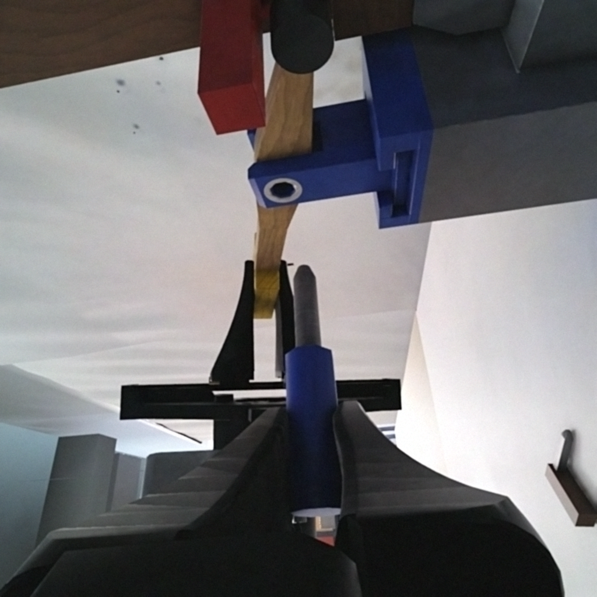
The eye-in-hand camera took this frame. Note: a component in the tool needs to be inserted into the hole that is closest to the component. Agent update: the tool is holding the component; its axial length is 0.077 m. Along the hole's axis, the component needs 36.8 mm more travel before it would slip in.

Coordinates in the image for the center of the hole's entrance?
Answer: (282, 190)
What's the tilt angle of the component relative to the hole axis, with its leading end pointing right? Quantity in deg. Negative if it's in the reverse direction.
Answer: 1
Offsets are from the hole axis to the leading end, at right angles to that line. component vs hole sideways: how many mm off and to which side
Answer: 5.5 mm, right
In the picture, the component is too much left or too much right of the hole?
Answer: Too much right
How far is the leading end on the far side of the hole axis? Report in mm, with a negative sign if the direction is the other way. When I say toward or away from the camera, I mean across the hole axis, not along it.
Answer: -3.8
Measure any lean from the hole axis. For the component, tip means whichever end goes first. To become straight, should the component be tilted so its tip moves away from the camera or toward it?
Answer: It should be tilted so its tip moves toward the camera.
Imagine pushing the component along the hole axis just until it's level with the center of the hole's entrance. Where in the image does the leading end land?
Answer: (296, 183)
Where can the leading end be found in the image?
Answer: (303, 267)
